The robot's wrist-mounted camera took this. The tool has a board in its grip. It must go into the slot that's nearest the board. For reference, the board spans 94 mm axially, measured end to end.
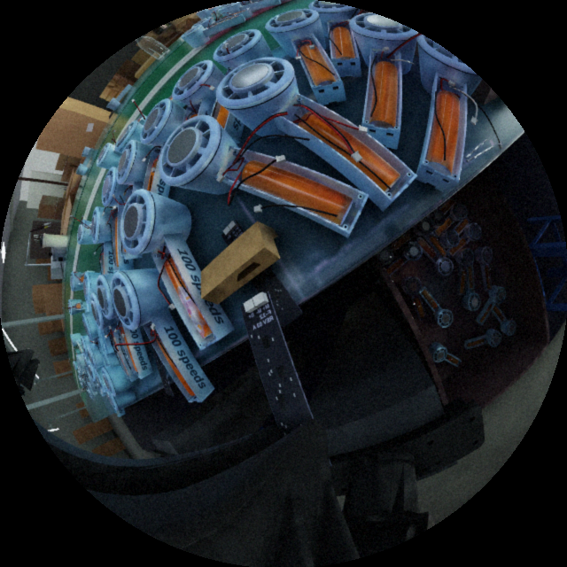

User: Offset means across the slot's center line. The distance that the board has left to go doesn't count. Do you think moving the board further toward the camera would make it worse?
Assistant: Yes
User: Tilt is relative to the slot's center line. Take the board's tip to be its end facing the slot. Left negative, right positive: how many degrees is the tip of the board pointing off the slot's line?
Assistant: -4°
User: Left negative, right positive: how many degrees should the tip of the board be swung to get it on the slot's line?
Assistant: 4°
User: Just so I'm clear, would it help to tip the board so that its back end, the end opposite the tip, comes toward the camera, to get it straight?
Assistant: Yes
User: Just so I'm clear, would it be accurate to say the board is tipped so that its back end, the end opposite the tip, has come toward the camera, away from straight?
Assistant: No
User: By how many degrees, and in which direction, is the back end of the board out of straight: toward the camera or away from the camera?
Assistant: 8°, away from the camera
